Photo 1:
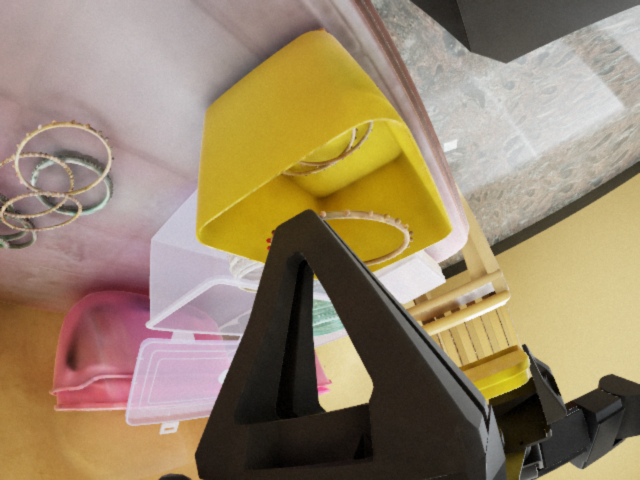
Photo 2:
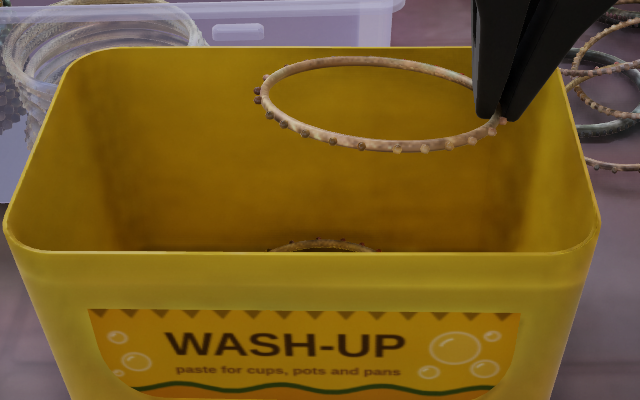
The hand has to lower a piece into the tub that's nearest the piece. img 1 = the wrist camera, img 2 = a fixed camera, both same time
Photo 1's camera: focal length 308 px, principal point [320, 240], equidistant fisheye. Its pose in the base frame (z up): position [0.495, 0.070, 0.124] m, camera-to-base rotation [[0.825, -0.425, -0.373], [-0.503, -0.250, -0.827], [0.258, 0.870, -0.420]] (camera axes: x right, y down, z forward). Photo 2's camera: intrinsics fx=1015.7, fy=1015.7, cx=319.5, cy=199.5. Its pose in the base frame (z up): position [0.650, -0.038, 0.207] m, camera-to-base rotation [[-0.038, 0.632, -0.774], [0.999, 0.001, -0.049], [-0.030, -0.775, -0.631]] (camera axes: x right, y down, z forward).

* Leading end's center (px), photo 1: [340, 243]
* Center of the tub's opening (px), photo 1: [356, 235]
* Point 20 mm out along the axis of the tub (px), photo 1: [370, 275]
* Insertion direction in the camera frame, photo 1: [-0.26, -0.87, 0.42]
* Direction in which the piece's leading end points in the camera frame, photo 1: [-0.03, -0.92, 0.39]
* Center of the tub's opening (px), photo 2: [303, 138]
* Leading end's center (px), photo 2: [379, 104]
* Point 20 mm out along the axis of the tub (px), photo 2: [300, 64]
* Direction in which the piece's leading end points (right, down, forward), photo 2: [-0.06, 0.89, 0.45]
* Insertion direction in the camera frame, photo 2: [0.03, 0.77, 0.63]
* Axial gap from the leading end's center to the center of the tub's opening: 7.9 mm
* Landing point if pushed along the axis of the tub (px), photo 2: [379, 132]
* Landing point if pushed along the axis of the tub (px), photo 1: [334, 226]

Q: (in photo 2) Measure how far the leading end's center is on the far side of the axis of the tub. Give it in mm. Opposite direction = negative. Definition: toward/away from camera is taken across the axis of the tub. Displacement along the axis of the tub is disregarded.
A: +1.5

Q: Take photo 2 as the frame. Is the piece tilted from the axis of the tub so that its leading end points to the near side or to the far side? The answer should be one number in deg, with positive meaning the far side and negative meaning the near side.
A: -13

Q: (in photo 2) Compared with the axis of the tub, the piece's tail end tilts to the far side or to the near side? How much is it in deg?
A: 13° to the far side

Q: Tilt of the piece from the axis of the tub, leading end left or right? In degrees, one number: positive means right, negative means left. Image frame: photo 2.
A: -5

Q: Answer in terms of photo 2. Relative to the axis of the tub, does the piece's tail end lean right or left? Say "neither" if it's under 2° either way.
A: Right

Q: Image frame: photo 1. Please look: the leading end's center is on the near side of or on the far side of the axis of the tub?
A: Near side

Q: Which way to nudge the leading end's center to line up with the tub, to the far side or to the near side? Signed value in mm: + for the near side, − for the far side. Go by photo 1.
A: -16.1

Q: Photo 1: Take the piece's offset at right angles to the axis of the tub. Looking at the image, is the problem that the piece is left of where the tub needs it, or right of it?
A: It's left of it.
